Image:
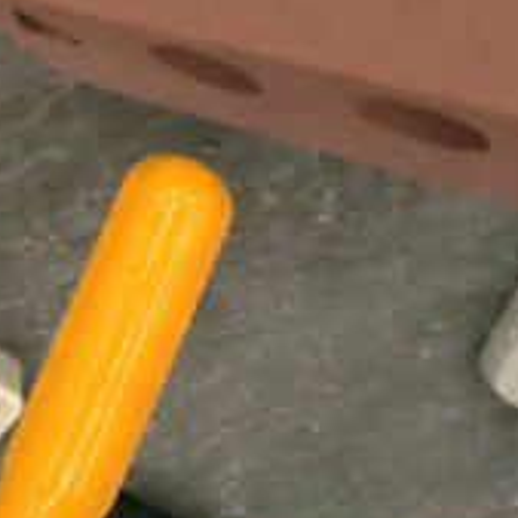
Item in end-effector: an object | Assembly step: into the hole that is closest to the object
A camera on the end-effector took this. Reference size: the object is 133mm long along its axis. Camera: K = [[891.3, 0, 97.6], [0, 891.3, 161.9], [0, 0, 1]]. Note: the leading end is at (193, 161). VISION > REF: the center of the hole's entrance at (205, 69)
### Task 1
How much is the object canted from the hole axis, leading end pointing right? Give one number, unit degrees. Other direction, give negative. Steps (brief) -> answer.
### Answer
Leading end at (193, 161)
50 mm back along its center line: (58, 478)
If it were straight, that would be at (67, 481)
The difference has a component of 9.8 px left
At about 6.98 px/mm, that's 9.8 / 6.98 = 1.4 mm
Its tail end leans asin(1.4 / 50) = 2° that way, so its leading end points right
So: 2
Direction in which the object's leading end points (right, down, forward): [0.40, -0.91, 0.10]
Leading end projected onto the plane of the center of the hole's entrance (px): (225, 81)
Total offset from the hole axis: 4.1 mm
